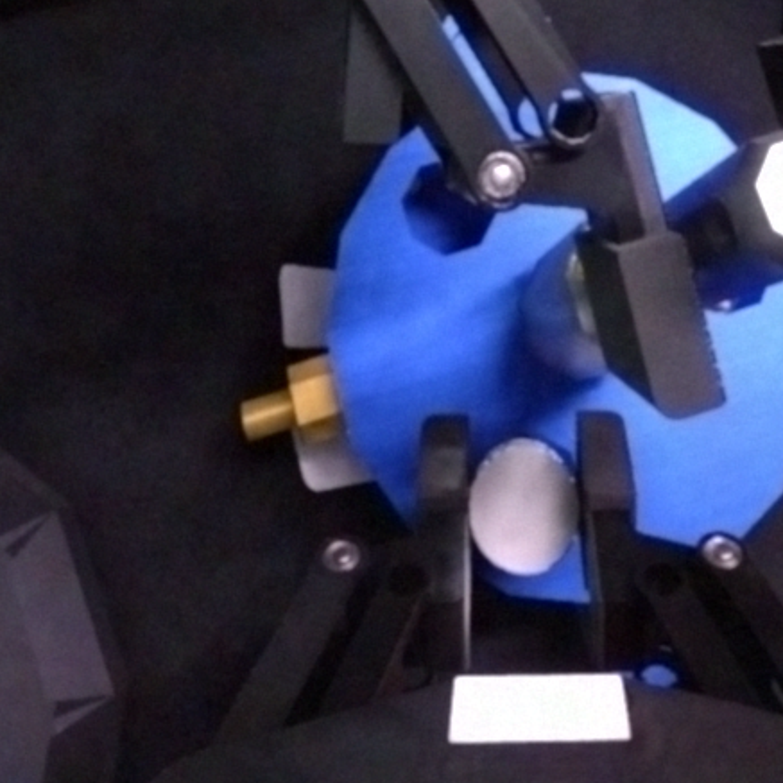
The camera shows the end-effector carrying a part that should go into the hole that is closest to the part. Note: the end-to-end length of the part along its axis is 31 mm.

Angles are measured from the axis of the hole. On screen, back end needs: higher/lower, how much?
Higher, 2°

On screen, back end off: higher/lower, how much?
Lower, 2°

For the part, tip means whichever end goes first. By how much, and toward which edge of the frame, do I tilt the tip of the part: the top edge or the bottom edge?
2° toward the bottom edge

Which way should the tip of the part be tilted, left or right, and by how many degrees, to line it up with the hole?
Left, 7 degrees

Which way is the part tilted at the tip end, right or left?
Right

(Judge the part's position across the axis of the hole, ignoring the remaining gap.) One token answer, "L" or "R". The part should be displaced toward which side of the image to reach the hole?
R
